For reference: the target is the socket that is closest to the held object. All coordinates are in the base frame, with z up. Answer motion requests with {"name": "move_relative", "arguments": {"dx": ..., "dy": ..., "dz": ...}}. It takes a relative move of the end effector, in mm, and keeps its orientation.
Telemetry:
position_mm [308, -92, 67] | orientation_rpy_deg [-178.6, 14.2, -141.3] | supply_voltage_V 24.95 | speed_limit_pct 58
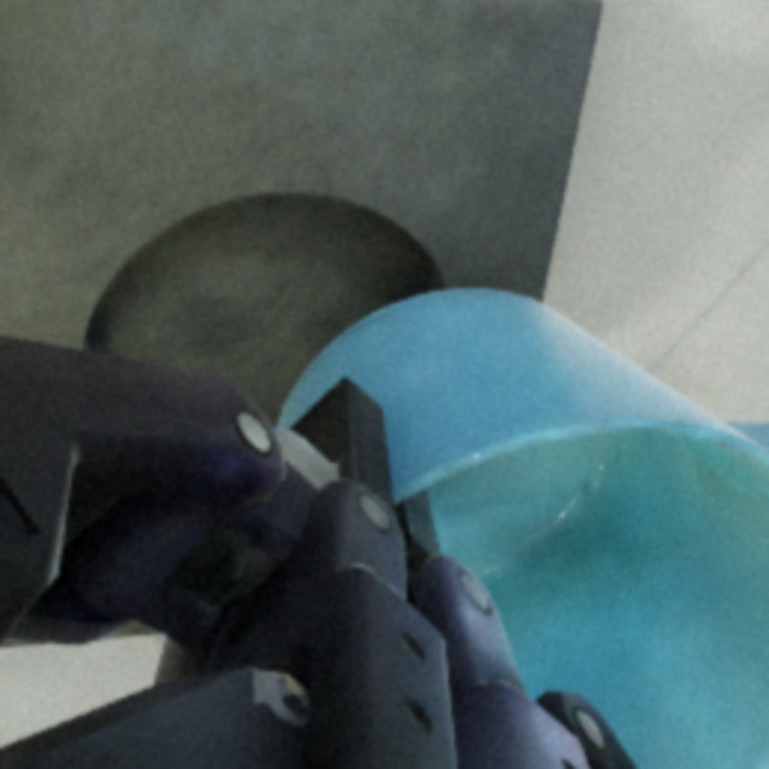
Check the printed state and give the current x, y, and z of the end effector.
[308, -92, 67]

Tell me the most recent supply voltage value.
24.95 V

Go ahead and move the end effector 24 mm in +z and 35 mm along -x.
{"name": "move_relative", "arguments": {"dx": -35, "dy": 0, "dz": 24}}
